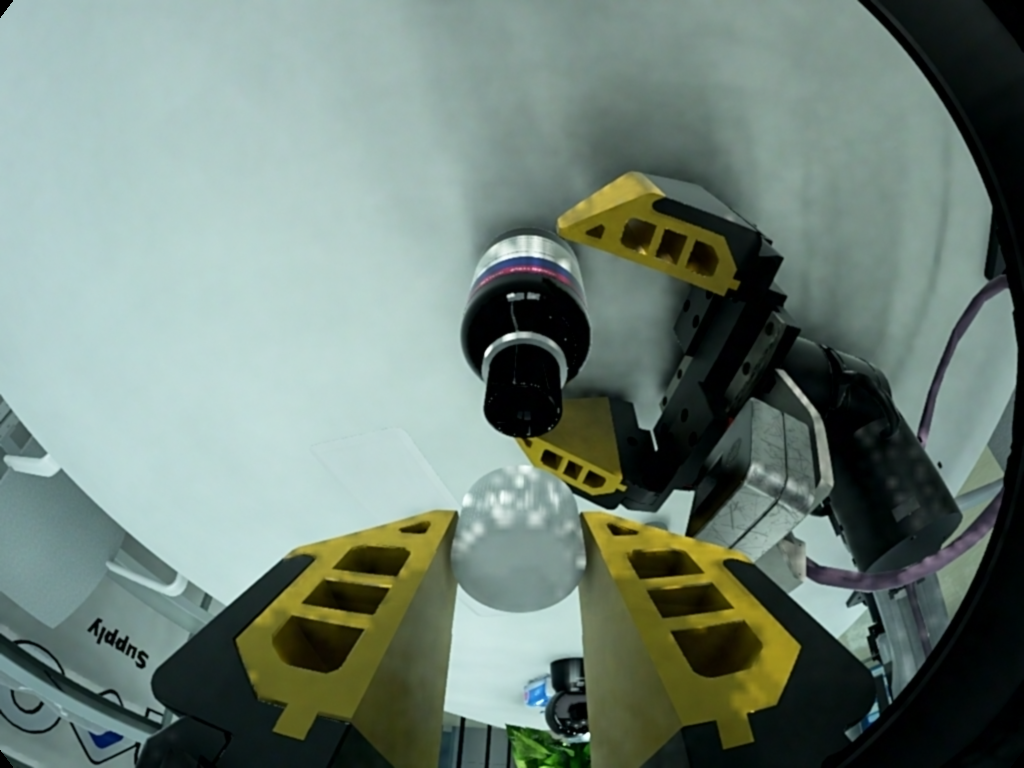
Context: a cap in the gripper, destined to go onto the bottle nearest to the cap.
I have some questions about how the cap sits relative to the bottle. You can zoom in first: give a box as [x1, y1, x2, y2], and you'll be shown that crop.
[380, 290, 700, 610]
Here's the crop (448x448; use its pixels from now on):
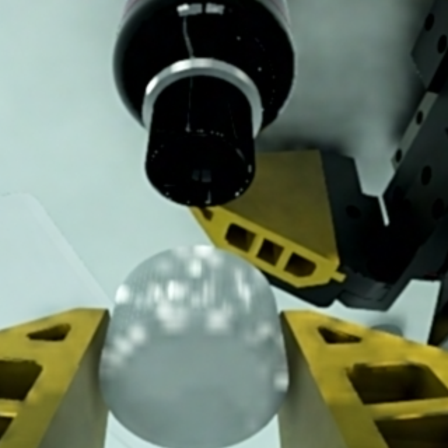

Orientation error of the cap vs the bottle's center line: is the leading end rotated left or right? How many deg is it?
0.1° left

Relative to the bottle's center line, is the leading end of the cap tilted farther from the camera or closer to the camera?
farther

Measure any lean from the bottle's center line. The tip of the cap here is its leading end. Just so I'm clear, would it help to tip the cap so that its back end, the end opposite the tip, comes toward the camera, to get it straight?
No
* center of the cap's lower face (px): (195, 317)
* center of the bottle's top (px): (199, 169)
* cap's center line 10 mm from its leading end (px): (194, 352)
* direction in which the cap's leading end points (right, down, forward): [0.04, -0.26, 0.96]
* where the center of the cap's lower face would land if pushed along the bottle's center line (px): (201, 170)
